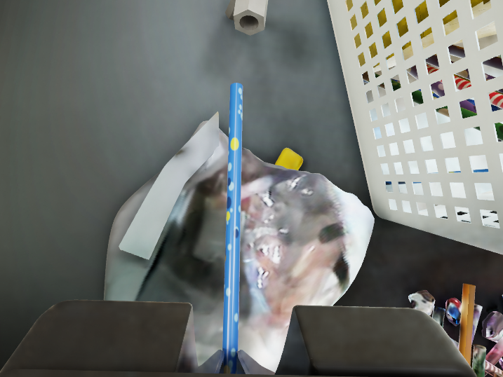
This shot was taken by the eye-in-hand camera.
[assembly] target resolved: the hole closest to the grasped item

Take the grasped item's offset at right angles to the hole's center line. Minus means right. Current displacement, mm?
1.9 mm
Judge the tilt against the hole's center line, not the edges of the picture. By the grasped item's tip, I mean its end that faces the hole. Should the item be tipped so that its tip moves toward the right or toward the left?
Its tip should move toward the right.
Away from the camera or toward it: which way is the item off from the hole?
away
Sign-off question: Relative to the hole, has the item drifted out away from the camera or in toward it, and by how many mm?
Out away from the camera, 8.9 mm
